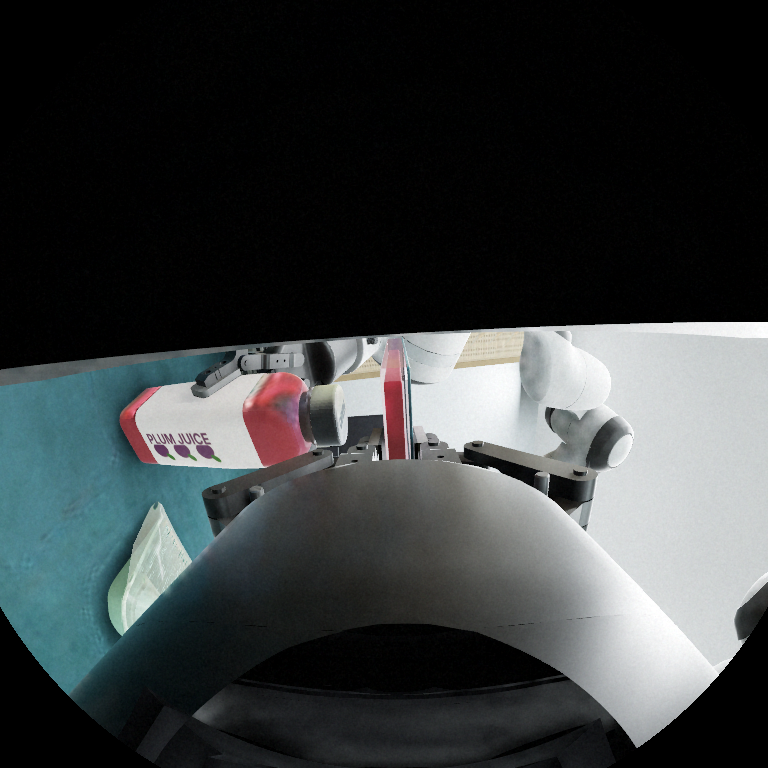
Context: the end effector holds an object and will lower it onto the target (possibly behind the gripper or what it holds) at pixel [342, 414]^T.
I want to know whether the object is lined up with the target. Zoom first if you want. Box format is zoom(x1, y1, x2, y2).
zoom(230, 250, 520, 540)
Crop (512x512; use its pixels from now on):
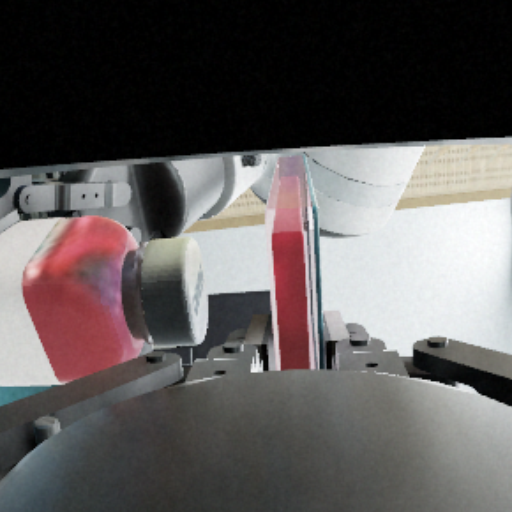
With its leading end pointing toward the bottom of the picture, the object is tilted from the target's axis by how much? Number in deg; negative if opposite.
-1
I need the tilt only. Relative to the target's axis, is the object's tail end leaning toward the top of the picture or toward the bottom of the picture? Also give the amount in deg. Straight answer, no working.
1 degree down
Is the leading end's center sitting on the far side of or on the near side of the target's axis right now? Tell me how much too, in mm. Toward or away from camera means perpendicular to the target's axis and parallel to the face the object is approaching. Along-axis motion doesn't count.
Can't tell exactly from this view: somewhere between 13.0 mm to the near side and 3.0 mm to the far side. A closer look or another angle would help.
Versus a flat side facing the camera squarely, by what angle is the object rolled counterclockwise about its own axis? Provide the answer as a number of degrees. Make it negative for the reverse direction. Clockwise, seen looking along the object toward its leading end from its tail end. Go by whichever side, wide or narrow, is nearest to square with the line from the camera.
20
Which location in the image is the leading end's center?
(280, 285)
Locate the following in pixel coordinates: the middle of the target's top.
(199, 290)
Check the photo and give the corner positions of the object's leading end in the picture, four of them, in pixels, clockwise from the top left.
(277, 156), (288, 321), (284, 481), (264, 210)
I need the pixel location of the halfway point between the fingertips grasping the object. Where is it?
(297, 348)
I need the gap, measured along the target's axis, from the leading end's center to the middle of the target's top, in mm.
32.1
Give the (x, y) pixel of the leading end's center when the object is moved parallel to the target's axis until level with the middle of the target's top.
(199, 291)
